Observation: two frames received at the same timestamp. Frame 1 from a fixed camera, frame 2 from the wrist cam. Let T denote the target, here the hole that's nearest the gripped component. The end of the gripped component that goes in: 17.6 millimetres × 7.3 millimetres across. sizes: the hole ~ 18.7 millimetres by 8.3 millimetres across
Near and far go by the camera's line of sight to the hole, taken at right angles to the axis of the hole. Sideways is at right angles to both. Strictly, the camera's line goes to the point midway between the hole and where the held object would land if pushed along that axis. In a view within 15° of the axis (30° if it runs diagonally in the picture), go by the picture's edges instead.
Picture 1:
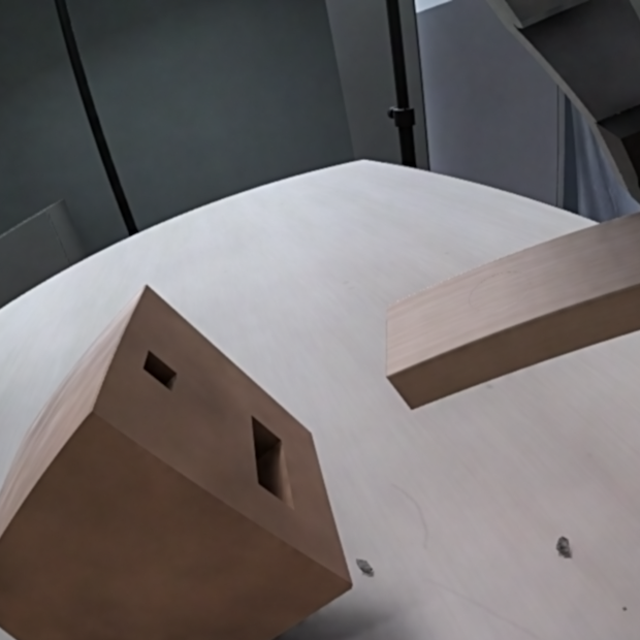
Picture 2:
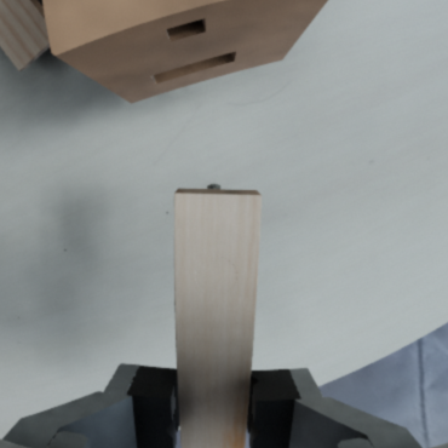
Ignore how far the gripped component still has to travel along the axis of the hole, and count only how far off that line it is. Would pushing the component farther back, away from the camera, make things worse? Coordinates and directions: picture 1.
No
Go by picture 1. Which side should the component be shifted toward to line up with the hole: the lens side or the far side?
the far side
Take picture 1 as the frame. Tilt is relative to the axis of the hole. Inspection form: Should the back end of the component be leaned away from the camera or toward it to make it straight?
The back end should be leaned 15° away from the camera.
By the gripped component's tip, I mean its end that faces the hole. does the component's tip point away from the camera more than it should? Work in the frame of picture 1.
yes
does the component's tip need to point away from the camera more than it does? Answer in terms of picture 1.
no
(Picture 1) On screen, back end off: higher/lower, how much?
Lower, 12°
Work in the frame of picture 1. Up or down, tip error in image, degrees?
Up 12°
